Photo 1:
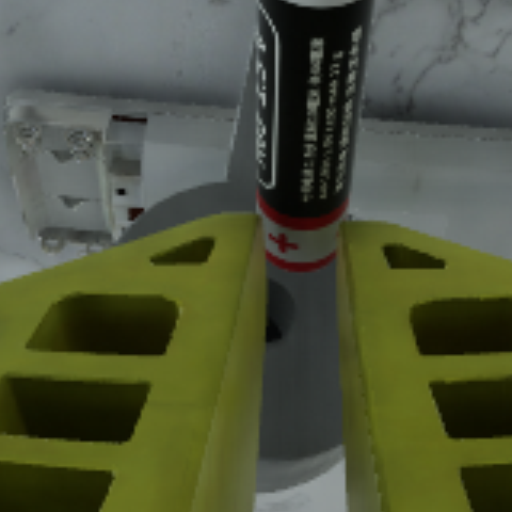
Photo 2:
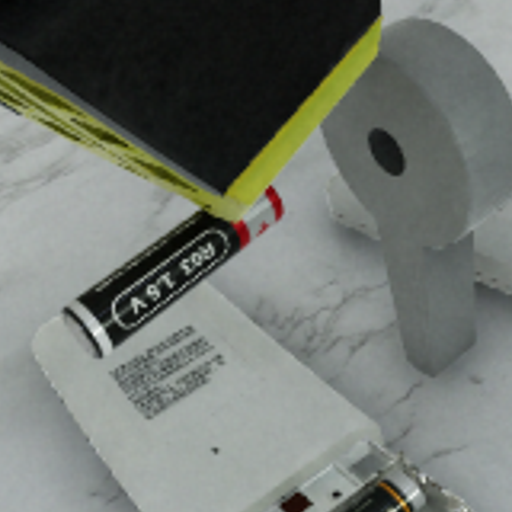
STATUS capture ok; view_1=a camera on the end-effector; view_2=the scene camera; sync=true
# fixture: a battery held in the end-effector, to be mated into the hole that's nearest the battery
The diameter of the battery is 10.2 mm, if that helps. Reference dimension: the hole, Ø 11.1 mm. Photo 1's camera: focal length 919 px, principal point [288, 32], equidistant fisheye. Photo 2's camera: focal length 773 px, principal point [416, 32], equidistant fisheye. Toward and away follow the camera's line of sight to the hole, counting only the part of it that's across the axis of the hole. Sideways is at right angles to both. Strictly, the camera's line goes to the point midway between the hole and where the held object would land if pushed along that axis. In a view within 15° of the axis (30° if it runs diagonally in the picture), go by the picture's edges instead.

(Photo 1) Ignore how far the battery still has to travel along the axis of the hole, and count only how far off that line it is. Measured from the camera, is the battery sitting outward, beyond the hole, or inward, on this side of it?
Inward
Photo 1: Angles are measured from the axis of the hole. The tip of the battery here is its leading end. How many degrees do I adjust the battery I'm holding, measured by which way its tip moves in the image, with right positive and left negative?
-9.7°
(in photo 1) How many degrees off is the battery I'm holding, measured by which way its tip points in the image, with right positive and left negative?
9.7°
